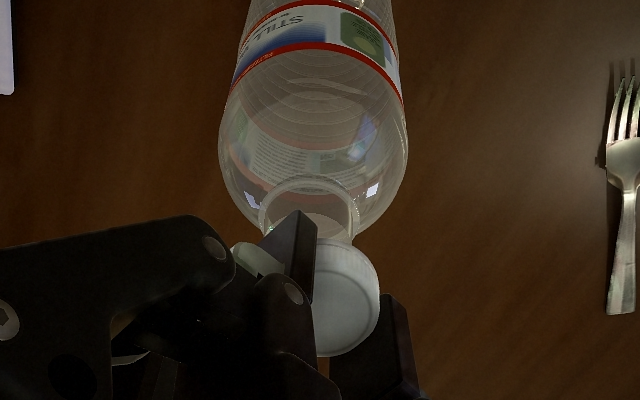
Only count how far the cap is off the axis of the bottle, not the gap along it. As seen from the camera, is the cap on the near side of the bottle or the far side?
near
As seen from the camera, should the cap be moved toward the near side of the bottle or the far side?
far
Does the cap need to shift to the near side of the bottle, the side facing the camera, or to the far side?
far
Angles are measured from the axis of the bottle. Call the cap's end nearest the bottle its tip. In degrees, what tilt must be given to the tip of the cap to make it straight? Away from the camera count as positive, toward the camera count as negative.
-14.7°
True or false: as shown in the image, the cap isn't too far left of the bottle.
True
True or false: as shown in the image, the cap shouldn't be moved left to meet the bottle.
False
